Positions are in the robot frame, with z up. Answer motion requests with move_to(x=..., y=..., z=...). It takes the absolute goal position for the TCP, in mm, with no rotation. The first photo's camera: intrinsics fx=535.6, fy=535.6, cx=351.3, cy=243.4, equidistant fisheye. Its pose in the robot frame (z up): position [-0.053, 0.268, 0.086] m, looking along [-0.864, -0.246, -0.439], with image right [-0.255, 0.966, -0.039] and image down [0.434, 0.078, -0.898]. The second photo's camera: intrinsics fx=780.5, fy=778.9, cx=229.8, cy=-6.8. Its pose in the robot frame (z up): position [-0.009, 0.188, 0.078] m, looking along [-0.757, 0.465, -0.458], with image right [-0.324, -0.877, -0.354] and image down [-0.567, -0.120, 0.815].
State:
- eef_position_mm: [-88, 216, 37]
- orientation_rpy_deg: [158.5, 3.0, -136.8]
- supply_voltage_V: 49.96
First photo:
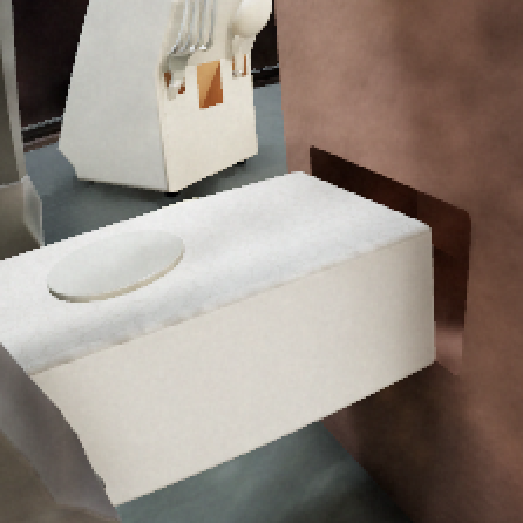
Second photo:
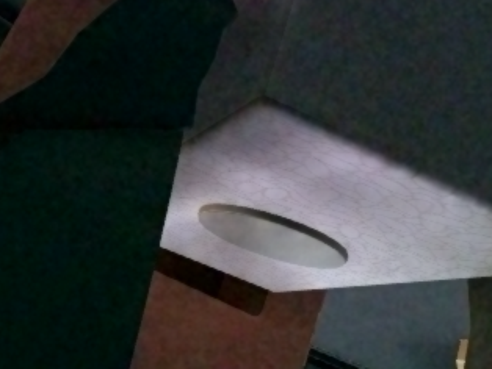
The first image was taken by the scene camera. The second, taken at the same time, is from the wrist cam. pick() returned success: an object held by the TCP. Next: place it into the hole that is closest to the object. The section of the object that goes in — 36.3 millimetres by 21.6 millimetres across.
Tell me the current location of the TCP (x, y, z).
[-88, 216, 37]
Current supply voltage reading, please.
49.96 V
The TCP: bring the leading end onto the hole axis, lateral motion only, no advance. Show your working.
Now at [-88, 216, 37]
Move by [1, 2, 2]
x: -88 + 1 = -87
y: 216 + 2 = 218
z: 37 + 2 = 39
Answer: move_to(x=-87, y=218, z=39)
